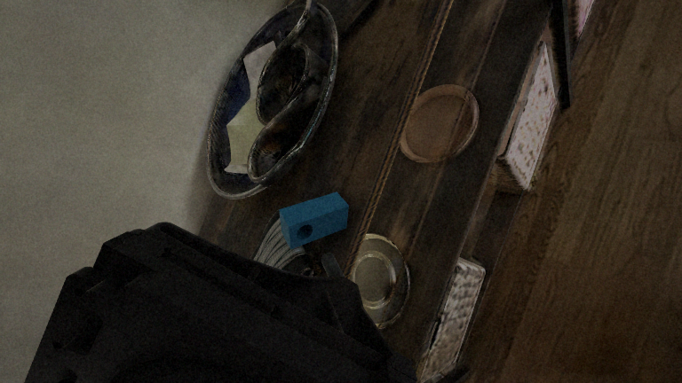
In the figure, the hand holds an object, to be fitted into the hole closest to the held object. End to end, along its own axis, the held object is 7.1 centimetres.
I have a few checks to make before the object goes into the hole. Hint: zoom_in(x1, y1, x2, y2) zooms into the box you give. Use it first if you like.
zoom_in(240, 190, 340, 290)
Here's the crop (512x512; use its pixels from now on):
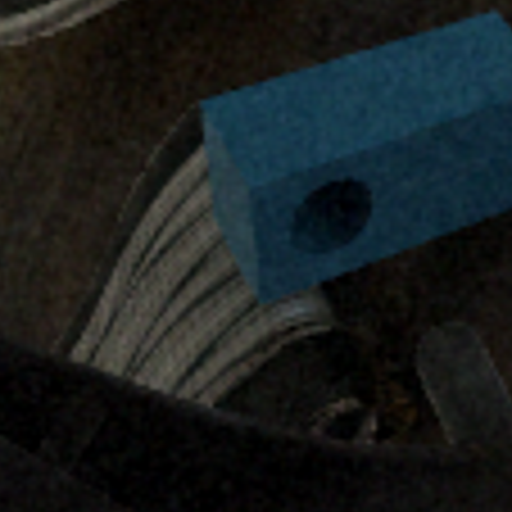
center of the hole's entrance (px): (332, 217)

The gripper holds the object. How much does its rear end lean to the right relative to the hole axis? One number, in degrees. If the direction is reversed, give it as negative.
-5

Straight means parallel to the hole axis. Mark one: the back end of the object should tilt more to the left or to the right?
right
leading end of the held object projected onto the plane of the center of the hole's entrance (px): (364, 221)
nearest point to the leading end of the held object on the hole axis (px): (410, 343)

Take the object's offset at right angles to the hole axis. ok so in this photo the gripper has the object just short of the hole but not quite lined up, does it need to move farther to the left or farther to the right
farther to the left

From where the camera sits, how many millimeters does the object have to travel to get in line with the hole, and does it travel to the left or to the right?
4.0 mm, to the left
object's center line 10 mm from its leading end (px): (467, 392)
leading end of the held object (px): (443, 344)

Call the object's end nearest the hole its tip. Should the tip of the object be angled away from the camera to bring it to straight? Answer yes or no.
no

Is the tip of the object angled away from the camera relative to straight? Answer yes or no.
yes

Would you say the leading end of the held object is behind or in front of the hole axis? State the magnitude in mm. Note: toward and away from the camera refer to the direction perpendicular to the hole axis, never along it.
5.3 mm behind

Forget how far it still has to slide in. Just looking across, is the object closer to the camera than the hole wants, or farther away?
farther away
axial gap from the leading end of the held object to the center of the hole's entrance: 28.2 mm
